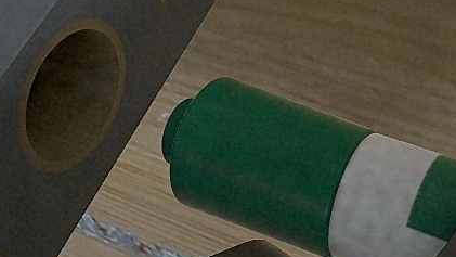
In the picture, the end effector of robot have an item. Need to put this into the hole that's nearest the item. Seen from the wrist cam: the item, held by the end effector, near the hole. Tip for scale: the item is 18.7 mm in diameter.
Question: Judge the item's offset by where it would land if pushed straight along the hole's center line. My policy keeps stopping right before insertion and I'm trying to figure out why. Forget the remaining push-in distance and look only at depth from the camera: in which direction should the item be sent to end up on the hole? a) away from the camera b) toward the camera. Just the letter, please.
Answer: b

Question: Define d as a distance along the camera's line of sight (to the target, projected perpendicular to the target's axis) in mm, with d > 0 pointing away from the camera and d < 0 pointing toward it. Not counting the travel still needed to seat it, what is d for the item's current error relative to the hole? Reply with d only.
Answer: 2.6
